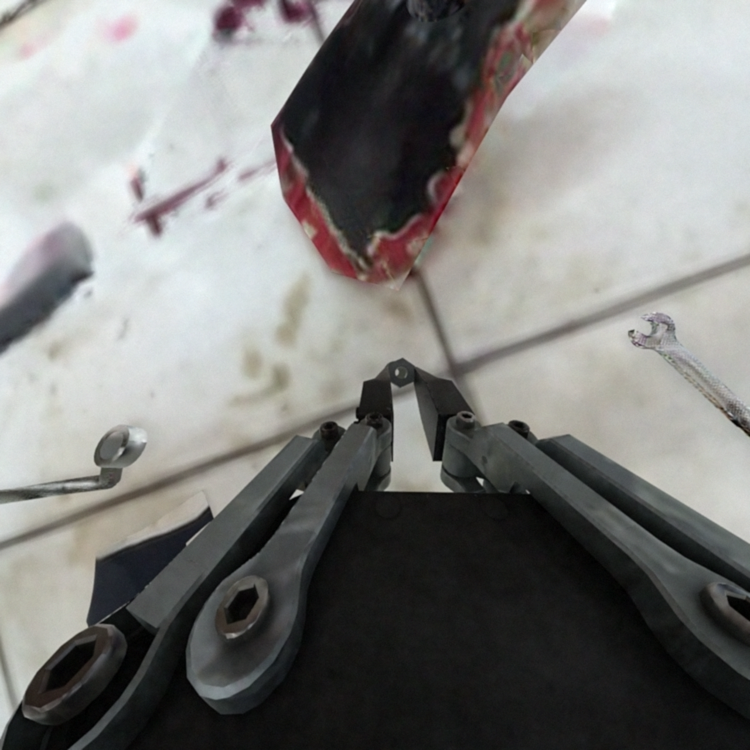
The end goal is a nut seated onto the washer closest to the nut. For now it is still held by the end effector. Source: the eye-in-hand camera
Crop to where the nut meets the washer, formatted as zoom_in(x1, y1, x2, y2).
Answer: zoom_in(360, 310, 460, 410)
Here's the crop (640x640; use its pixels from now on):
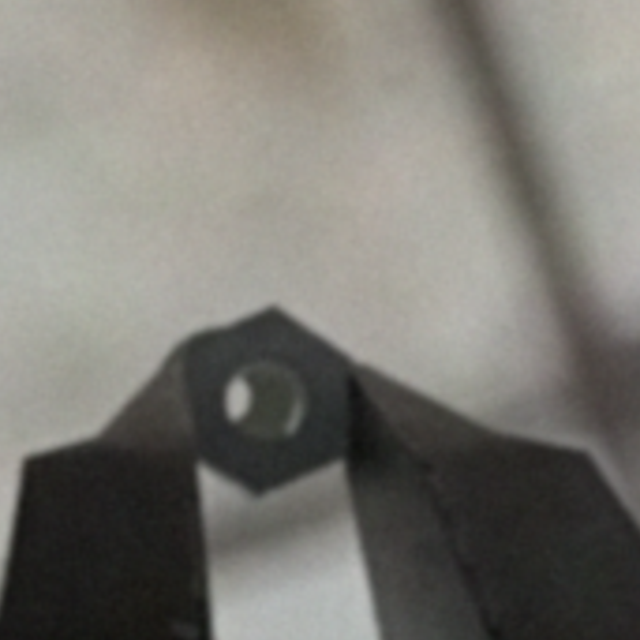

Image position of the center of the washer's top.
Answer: (224, 397)

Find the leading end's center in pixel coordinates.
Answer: (259, 409)

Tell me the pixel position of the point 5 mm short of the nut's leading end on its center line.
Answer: (264, 403)

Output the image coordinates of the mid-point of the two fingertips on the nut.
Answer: (259, 389)

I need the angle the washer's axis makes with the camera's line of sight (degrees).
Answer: 2°

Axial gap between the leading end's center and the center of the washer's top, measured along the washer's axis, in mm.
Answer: Can't tell exactly from nearly end-on: roughly 14 to 31 mm. A side view would settle it.

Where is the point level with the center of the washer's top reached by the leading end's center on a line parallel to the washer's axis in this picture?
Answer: (256, 416)

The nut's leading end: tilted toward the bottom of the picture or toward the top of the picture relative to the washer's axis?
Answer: down

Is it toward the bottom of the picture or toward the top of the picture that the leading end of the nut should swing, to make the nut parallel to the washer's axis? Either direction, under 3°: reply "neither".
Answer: up

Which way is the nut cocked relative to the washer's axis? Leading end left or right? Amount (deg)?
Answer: left, 4°

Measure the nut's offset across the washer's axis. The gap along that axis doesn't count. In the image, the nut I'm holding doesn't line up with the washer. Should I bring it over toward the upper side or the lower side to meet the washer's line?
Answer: upper
